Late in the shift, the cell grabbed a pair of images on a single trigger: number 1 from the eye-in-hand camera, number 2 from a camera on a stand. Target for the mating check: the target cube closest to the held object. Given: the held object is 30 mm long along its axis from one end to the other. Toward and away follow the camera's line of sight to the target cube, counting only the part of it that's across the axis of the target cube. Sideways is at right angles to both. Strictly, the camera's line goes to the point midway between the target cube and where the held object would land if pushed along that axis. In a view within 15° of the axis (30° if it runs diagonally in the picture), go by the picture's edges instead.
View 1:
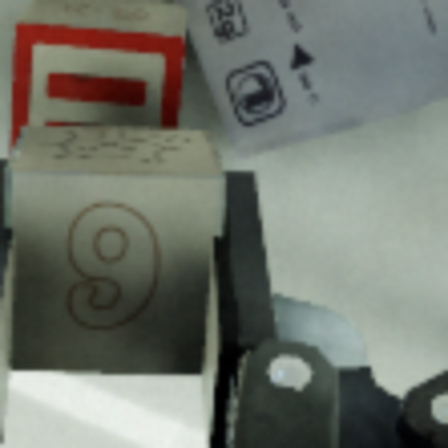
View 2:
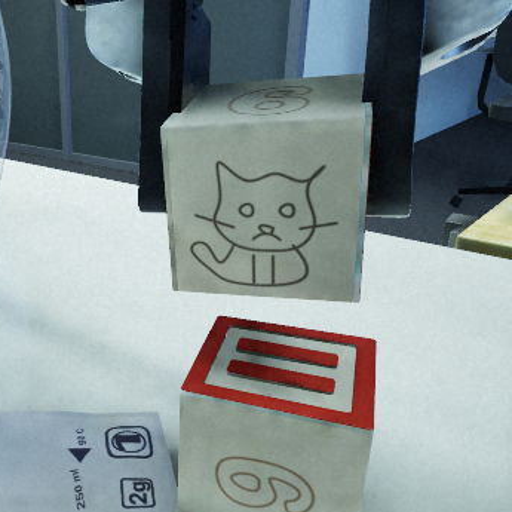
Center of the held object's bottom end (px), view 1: [113, 216]
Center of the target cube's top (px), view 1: [94, 114]
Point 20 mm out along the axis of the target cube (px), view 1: [83, 151]
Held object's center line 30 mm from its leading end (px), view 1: [112, 277]
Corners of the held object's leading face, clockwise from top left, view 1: [22, 123], [208, 129], [200, 303], [21, 299]
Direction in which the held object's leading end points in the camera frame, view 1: [-0.05, -0.13, 0.99]
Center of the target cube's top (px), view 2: [283, 361]
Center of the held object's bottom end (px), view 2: [270, 259]
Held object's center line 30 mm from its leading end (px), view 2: [270, 98]
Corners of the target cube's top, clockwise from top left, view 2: [217, 313], [378, 337], [375, 429], [178, 388]
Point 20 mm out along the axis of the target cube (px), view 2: [293, 255]
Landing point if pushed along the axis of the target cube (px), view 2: [264, 325]
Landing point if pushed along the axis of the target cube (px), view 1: [118, 186]

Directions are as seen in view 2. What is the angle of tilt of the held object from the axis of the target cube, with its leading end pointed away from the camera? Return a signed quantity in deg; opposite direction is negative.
5.6

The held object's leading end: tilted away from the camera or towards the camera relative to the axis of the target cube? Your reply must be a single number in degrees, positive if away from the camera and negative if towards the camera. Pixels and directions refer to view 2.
5.6

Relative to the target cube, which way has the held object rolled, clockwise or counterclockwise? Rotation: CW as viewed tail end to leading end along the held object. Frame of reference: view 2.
Counterclockwise

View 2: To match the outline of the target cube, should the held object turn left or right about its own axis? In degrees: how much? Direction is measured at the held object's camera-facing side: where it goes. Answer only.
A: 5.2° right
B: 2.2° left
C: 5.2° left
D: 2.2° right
B

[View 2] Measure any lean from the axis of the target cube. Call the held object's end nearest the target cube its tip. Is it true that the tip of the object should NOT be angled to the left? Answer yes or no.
no

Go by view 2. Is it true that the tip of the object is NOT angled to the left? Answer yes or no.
yes

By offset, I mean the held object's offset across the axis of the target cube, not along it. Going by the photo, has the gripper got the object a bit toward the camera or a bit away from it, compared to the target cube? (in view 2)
A bit away from the camera, 13.1 mm.

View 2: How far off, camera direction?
13.1 mm too far from the camera.

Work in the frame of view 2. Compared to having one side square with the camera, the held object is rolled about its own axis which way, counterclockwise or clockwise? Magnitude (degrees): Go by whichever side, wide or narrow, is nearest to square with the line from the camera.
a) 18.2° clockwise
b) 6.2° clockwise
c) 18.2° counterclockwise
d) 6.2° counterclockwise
b

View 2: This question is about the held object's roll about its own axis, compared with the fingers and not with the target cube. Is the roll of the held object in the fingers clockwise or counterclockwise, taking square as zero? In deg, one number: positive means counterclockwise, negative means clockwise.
1.0
